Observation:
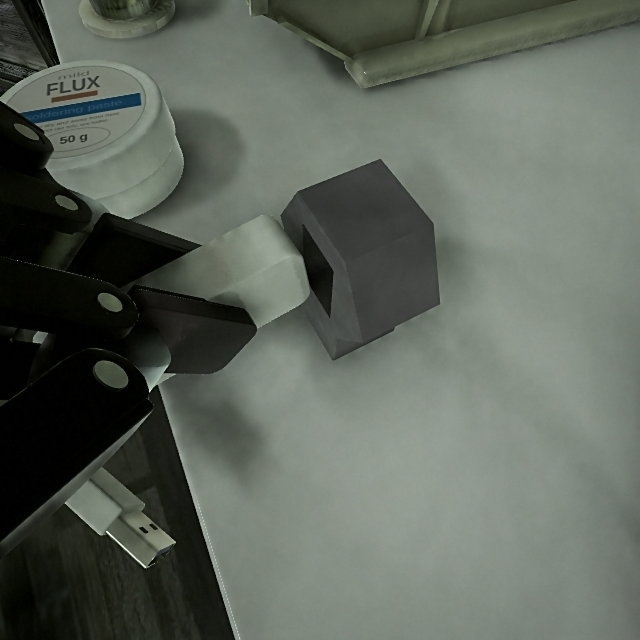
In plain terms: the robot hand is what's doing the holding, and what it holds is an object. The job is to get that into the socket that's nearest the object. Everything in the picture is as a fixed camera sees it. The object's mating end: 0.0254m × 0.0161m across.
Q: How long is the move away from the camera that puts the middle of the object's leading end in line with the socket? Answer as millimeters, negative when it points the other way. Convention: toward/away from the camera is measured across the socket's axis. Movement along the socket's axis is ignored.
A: -2
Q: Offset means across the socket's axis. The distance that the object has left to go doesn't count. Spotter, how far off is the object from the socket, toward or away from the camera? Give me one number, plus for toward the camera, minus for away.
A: -2 mm
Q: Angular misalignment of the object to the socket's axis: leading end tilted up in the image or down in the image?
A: Up
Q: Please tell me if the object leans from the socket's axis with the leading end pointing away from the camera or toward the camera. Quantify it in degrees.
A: 4° toward
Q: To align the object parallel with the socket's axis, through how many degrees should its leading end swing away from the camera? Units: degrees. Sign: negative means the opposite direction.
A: 4
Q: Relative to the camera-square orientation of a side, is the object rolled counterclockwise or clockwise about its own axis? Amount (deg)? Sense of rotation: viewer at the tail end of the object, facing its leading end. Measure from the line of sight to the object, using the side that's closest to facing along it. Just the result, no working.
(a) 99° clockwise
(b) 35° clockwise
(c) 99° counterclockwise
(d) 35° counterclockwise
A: d
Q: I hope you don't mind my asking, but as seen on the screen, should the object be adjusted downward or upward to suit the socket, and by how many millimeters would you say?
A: Downward, 7 mm
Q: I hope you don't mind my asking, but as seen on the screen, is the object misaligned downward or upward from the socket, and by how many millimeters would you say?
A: Upward, 7 mm
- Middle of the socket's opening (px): [317, 274]
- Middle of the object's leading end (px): [294, 255]
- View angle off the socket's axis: 75°
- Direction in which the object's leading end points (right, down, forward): [0.86, -0.49, 0.15]
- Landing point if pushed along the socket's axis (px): [305, 251]
